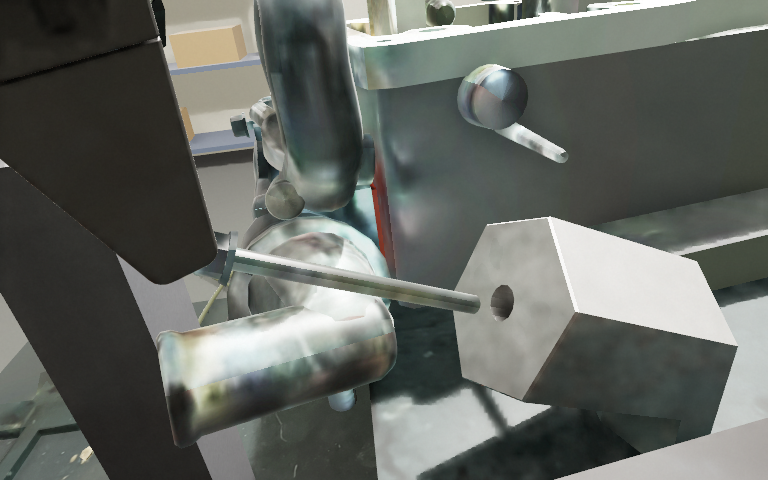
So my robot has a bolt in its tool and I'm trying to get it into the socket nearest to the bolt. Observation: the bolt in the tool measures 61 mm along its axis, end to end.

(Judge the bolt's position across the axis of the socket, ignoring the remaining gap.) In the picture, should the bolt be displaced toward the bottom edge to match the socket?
No
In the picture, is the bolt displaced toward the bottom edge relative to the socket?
Yes
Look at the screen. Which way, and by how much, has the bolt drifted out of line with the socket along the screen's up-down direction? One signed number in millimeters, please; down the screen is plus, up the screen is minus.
+2 mm
